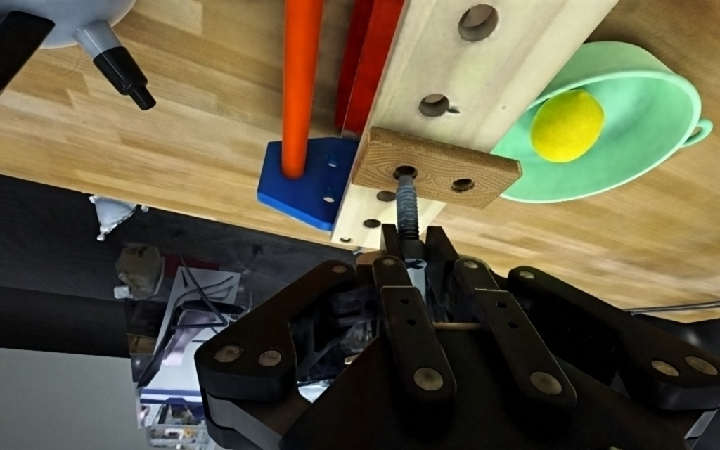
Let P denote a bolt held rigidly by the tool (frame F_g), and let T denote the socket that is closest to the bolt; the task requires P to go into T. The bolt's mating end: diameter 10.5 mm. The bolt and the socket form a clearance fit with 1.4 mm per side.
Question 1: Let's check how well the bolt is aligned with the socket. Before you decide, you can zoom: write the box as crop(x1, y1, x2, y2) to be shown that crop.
crop(360, 140, 470, 250)
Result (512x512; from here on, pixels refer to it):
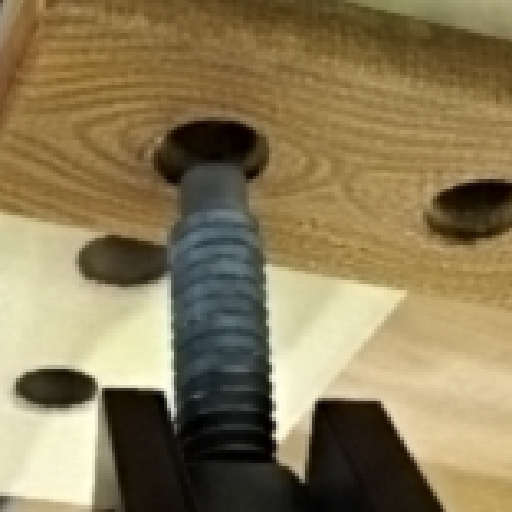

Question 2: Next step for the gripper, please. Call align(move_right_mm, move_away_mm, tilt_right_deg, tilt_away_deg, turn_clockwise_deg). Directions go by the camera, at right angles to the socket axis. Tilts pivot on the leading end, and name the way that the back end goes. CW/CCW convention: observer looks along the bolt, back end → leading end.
align(-0.1, -2.3, -1, 0, 0)

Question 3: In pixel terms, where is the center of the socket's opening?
(210,156)

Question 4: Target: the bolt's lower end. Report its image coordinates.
(212,181)

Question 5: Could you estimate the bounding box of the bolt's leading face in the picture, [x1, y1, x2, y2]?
[177, 160, 247, 201]

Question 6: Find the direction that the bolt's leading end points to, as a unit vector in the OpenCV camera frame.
[0.02, -0.88, 0.48]

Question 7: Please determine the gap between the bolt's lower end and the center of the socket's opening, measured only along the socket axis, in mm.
2.0

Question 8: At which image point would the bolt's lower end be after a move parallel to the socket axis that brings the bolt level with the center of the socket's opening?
(212,167)
